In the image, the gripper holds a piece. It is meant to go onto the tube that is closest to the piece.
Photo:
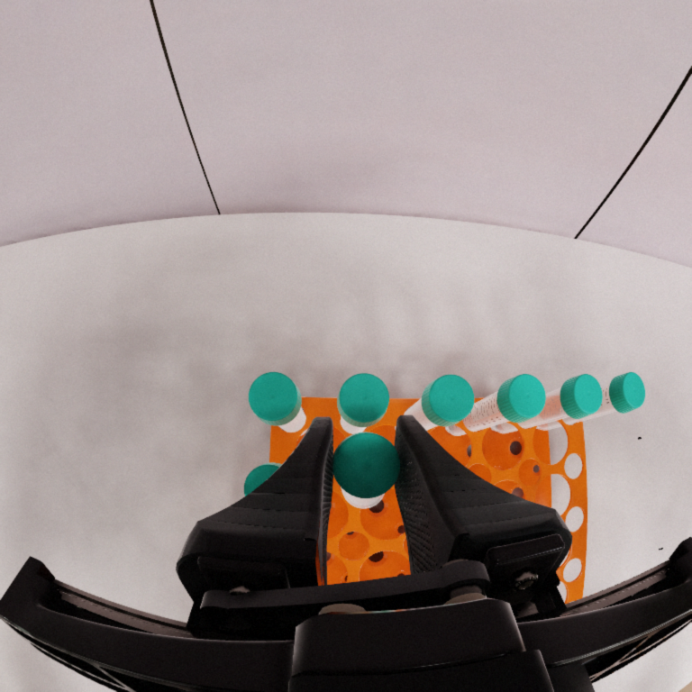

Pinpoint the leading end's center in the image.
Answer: (365, 464)
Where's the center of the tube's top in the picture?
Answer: (363, 487)
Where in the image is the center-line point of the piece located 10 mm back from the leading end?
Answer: (366, 465)
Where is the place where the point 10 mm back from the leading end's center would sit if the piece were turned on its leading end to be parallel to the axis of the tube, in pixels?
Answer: (367, 464)
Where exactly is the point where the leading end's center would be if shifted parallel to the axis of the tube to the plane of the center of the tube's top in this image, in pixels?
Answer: (360, 464)
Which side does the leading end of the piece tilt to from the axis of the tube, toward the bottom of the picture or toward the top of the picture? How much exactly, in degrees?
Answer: Up, 2°
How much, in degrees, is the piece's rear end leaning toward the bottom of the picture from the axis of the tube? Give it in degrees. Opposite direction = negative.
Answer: 2
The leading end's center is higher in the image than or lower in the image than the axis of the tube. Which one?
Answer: Higher
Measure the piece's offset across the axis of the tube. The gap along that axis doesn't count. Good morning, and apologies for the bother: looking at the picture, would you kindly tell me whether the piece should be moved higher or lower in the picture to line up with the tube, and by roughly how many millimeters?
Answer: Lower, by 9 mm
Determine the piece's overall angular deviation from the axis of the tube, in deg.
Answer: 3°
